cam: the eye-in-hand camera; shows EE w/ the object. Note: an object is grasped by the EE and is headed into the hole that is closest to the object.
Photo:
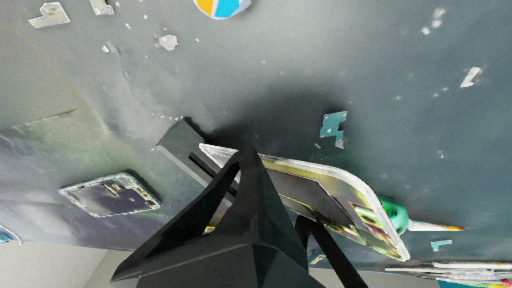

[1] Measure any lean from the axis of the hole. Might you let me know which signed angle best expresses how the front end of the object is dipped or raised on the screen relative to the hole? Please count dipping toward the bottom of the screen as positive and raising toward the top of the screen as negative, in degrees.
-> -10°
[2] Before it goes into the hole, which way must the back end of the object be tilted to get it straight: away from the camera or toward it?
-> The back end must be tilted 7° away from the camera.
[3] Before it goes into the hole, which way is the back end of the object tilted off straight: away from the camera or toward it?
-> The back end is tilted 7° toward the camera.
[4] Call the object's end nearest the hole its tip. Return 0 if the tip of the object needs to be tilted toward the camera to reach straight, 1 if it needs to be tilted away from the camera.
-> 0
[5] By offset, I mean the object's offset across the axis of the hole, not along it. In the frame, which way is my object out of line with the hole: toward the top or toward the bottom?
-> top
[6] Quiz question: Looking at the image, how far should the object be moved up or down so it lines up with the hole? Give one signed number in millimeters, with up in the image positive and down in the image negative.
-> -12.5 mm
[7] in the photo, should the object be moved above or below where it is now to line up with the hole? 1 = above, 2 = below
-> 2
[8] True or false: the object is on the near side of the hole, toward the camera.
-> False
